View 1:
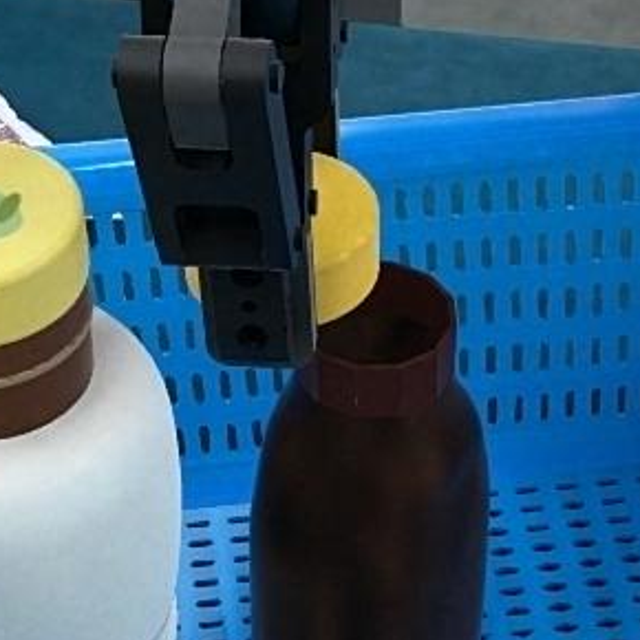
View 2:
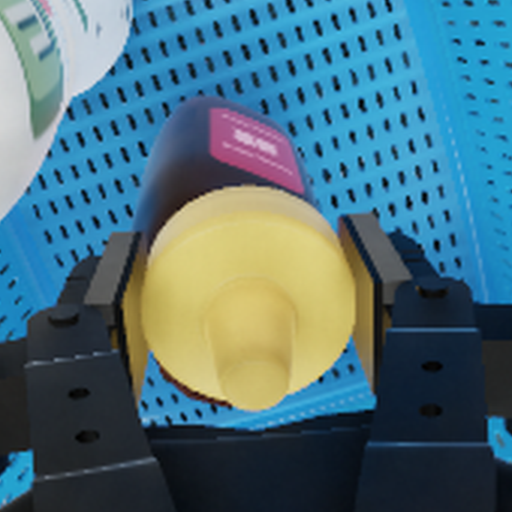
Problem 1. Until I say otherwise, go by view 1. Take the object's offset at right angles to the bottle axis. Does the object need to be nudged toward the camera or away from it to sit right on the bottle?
Toward it
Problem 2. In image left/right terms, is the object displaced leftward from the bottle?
Yes
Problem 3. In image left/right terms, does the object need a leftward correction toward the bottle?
No
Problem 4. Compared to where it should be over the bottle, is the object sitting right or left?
left
